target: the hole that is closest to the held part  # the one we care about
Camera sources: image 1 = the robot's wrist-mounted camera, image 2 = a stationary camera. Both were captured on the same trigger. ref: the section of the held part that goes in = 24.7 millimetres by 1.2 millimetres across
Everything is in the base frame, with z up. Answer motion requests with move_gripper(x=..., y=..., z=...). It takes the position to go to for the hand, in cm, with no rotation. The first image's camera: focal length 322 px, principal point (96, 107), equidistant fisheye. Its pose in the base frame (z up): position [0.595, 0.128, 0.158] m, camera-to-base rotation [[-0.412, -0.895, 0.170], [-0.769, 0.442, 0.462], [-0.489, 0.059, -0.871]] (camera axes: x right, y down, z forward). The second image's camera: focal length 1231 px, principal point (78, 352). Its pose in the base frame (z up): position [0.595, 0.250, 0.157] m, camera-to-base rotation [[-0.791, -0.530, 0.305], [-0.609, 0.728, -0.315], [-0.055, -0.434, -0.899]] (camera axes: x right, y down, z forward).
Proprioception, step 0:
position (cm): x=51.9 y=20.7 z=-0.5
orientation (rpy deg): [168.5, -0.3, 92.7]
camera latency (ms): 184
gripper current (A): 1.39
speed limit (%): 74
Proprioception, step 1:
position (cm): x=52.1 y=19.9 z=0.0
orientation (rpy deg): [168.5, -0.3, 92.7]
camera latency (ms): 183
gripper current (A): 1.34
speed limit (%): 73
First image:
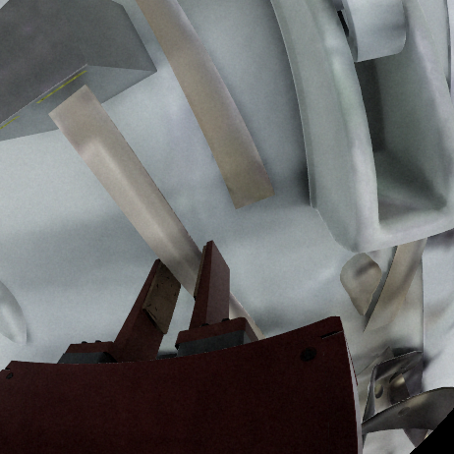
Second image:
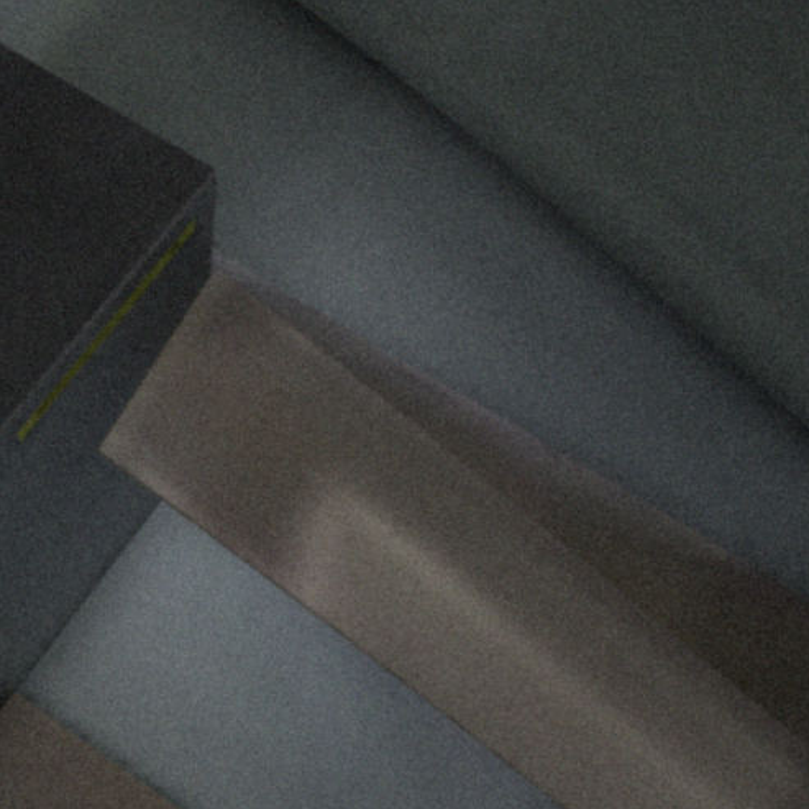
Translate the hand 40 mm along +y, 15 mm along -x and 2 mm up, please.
move_gripper(x=50.6, y=23.9, z=0.2)
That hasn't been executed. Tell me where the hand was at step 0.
x=51.9 y=20.7 z=-0.5
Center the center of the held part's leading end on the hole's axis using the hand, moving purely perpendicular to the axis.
move_gripper(x=52.1, y=19.9, z=0.0)
